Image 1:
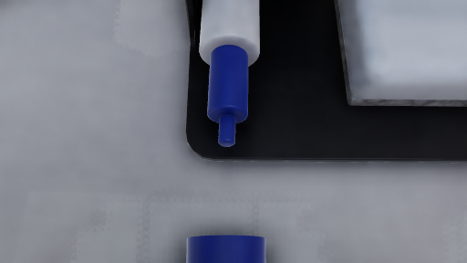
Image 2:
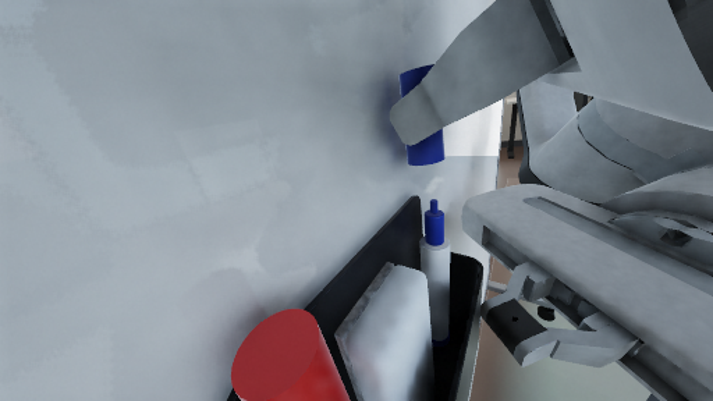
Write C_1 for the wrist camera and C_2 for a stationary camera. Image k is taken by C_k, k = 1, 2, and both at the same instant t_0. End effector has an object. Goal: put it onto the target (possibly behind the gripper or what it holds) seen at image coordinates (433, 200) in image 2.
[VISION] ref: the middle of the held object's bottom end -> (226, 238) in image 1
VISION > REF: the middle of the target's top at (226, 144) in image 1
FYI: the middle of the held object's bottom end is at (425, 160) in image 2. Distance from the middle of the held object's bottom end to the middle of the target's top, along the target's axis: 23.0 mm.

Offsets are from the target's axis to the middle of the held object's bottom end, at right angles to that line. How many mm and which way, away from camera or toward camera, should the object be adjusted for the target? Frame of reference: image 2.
0.9 mm toward the camera.

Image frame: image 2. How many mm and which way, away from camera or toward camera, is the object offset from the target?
0.9 mm away from the camera.

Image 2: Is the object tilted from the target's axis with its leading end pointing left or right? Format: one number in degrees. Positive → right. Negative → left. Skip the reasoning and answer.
+2

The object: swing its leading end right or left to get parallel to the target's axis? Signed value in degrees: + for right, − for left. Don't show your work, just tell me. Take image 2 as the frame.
-2

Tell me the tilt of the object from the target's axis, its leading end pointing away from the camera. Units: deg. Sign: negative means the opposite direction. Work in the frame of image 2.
0

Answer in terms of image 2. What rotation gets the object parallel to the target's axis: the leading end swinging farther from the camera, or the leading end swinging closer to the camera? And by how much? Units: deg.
0°
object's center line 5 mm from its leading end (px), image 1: (226, 260)
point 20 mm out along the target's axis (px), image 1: (225, 223)
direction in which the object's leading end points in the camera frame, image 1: [0.00, -0.93, 0.36]
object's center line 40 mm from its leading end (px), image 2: (418, 74)
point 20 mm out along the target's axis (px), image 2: (432, 165)
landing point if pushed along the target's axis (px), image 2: (427, 199)
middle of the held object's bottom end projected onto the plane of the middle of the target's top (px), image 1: (227, 149)
